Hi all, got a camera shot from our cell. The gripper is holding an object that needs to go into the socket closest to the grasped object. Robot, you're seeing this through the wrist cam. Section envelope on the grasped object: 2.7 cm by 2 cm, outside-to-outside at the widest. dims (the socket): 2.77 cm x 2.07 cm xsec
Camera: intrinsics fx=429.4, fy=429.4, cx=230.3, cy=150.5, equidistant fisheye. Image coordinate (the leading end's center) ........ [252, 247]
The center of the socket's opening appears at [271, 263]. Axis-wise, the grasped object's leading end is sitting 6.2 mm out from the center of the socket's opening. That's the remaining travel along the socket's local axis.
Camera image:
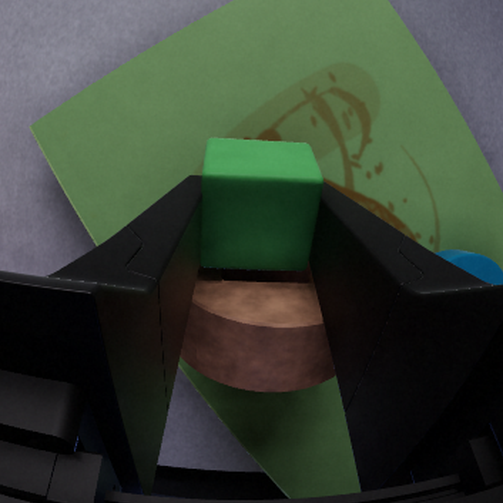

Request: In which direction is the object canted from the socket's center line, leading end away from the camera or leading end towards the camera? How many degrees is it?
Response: away, 11.0°
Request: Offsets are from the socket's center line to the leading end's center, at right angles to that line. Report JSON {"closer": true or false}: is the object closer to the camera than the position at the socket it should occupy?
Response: {"closer": true}
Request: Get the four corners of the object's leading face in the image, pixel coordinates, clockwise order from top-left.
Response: [203, 223], [297, 227], [307, 273], [198, 269]
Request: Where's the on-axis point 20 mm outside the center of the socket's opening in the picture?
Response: [278, 196]
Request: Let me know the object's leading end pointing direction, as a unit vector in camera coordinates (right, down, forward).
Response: [-0.06, 0.91, 0.42]
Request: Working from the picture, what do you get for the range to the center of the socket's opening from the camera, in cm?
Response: 12.1 cm
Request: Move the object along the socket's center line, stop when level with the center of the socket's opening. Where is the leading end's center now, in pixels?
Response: [250, 267]
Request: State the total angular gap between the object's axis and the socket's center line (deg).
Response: 11.0°
